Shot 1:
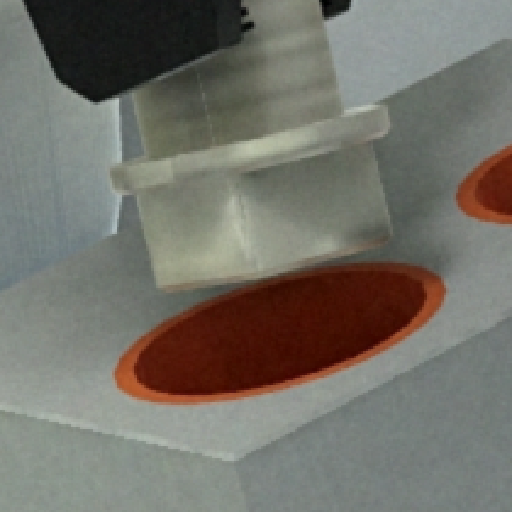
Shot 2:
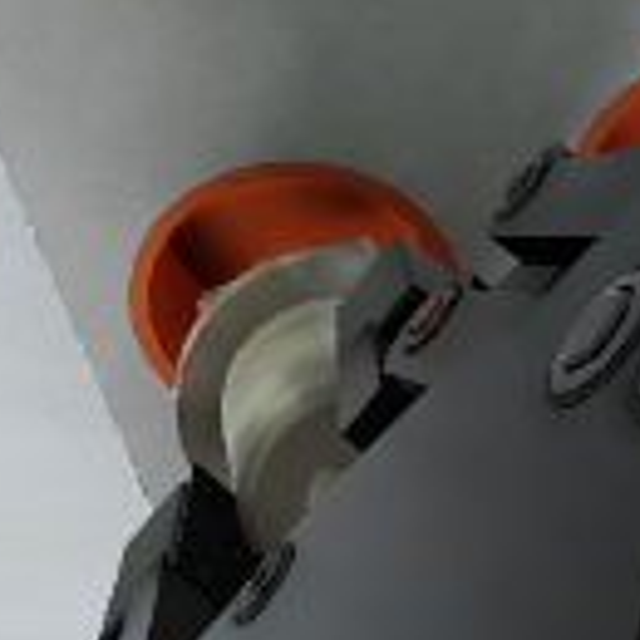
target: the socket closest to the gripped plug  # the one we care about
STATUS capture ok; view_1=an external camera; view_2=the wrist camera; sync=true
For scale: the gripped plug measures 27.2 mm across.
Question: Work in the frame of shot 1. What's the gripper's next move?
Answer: Swing the gripped plug's rear end 3° to the left and 15° nearer to the camera, pivoting on its leading end. Move the gripped plug 1.4 mm to the left and 0.7 mm nearer to the camera. Then push it straight in.
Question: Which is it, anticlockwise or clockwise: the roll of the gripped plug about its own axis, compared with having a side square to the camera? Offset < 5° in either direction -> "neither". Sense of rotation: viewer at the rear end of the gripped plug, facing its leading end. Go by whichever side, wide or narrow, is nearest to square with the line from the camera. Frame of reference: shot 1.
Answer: anticlockwise
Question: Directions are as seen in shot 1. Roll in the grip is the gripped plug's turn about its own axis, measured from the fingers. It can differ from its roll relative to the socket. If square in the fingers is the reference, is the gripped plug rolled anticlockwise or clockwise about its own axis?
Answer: clockwise
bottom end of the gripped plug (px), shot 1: (276, 268)
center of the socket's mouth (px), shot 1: (279, 332)
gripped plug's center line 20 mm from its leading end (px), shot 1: (229, 65)
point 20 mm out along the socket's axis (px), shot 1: (224, 141)
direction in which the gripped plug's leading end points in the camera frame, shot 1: [0.23, 0.97, 0.03]
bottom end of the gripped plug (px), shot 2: (311, 340)
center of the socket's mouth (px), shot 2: (294, 304)
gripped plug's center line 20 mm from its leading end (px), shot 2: (347, 444)
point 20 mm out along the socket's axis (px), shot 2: (297, 446)
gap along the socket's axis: 6.0 mm
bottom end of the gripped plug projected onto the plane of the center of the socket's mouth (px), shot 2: (310, 301)
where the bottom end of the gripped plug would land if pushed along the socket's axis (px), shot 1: (292, 325)
